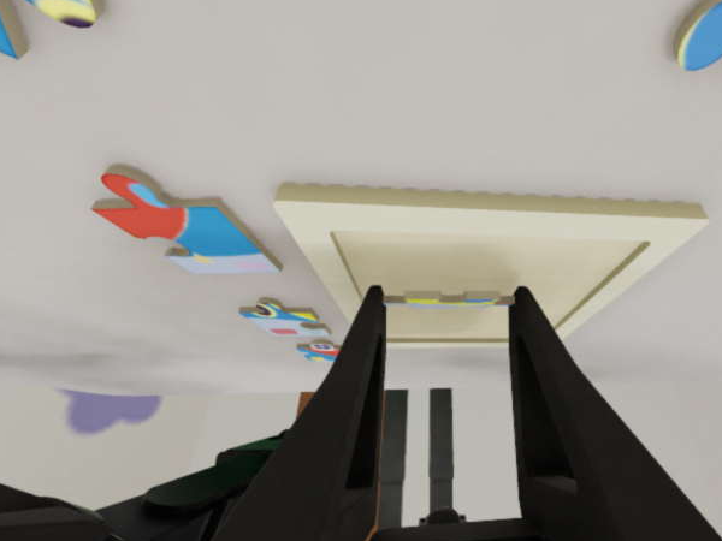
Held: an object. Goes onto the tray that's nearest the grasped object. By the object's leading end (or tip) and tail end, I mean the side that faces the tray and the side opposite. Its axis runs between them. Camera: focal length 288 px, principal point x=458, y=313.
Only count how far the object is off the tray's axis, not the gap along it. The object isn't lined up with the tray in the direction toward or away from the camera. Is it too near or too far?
Too near

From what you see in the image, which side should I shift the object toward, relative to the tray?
The right

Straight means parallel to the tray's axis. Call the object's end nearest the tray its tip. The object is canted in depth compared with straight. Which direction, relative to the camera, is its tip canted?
Toward the camera

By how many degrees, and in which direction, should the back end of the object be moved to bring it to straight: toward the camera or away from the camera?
20°, toward the camera

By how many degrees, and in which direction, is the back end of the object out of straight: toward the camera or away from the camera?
20°, away from the camera

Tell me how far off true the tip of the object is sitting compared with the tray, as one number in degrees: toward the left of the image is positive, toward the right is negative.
-2°

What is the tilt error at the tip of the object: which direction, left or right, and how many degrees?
Right, 2°
